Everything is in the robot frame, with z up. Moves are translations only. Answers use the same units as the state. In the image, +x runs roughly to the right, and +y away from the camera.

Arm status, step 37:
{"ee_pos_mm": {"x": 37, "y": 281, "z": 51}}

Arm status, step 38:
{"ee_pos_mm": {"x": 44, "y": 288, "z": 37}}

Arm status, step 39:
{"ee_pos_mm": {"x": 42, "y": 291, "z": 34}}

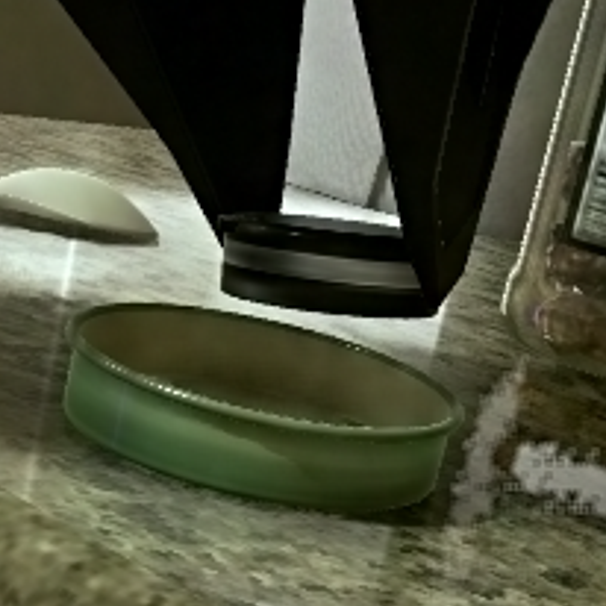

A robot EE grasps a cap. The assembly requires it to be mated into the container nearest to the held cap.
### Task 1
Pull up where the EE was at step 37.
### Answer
{"x": 37, "y": 281, "z": 51}
